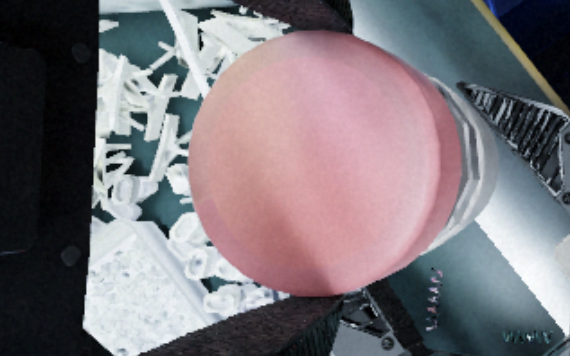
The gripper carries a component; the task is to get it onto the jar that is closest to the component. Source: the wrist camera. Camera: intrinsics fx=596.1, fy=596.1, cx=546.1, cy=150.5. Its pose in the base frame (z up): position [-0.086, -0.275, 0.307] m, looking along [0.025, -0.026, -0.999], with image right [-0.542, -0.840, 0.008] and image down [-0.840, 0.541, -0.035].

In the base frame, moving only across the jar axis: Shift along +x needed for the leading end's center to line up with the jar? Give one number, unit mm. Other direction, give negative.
-2.6
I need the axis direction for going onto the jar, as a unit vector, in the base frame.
[0.00, 0.00, -1.00]
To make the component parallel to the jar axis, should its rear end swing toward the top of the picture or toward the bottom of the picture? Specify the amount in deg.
0.8° up
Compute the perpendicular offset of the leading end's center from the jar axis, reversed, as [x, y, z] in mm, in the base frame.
[-2.6, -4.5, 0.0]
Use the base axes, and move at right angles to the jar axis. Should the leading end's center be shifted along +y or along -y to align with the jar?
-y
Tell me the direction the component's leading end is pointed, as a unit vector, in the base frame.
[-0.07, -0.12, -0.99]
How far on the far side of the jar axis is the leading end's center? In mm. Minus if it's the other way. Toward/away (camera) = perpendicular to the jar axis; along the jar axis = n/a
+5.1
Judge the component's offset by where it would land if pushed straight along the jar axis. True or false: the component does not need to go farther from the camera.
True
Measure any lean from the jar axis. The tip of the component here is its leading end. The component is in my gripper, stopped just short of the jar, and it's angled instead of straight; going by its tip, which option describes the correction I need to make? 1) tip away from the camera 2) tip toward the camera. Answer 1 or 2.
1
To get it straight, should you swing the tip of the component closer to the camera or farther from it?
farther
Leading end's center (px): [348, 163]
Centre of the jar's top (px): [369, 162]
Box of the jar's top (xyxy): [265, 60, 471, 266]
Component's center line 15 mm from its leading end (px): [325, 162]
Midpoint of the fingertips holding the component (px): [352, 163]
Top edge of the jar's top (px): [375, 59]
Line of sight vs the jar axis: 16.1°
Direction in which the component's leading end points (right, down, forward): [0.13, 0.03, 0.99]
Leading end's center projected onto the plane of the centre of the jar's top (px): [354, 163]
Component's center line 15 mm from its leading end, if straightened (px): [332, 162]
